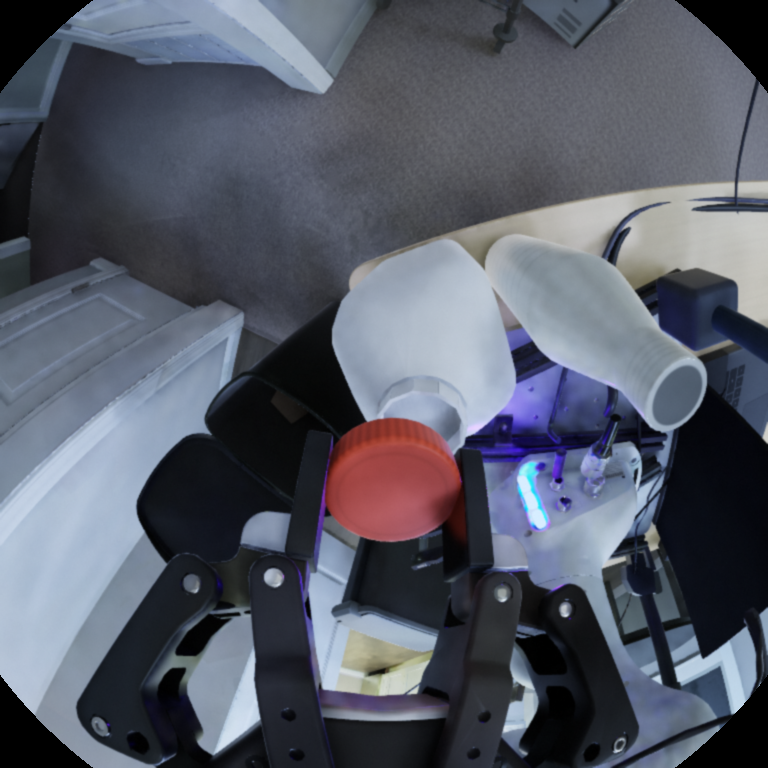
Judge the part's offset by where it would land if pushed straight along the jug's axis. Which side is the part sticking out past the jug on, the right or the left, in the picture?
left
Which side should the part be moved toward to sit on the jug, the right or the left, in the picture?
right
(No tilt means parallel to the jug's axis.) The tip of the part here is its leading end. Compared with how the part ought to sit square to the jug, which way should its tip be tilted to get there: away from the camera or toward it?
Toward it
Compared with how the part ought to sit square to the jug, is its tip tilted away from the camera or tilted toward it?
Away from the camera
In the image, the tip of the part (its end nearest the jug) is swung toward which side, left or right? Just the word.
left
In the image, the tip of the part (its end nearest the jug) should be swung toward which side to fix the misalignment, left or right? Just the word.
right
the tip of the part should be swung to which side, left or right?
right
